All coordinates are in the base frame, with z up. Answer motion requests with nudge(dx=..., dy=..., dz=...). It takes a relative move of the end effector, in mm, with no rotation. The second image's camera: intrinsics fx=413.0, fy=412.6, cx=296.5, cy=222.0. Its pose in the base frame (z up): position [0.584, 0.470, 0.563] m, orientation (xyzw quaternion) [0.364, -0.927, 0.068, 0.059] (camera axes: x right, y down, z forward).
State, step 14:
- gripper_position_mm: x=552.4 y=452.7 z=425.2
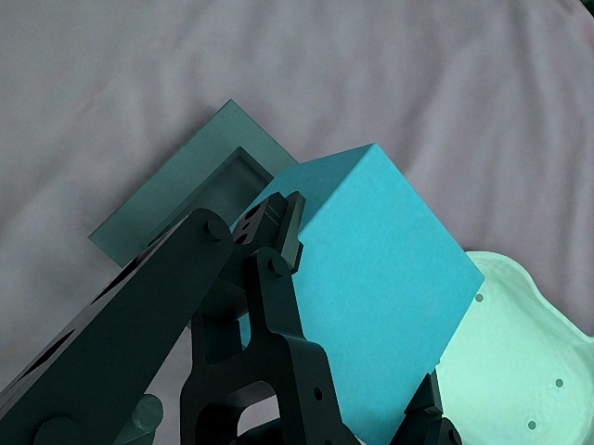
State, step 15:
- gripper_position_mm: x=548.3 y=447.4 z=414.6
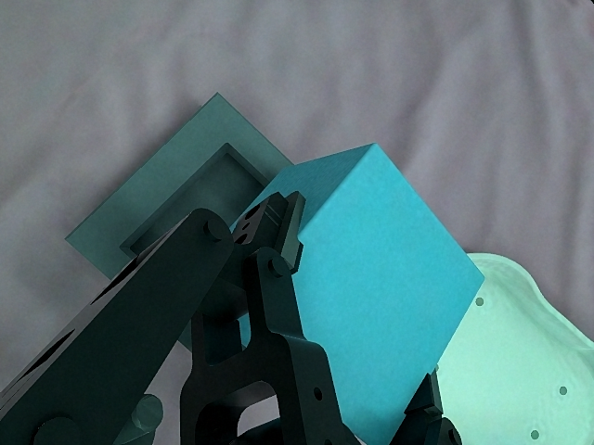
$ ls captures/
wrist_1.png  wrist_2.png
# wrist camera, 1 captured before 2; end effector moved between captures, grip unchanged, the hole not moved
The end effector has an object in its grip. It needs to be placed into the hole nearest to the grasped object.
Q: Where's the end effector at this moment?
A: x=548.3 y=447.4 z=414.6
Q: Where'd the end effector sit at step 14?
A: x=552.4 y=452.7 z=425.2
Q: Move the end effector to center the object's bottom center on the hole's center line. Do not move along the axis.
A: nudge(dx=30.0, dy=6.7, dz=0.0)
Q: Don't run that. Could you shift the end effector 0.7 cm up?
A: nudge(dx=0.0, dy=0.0, dz=7.0)
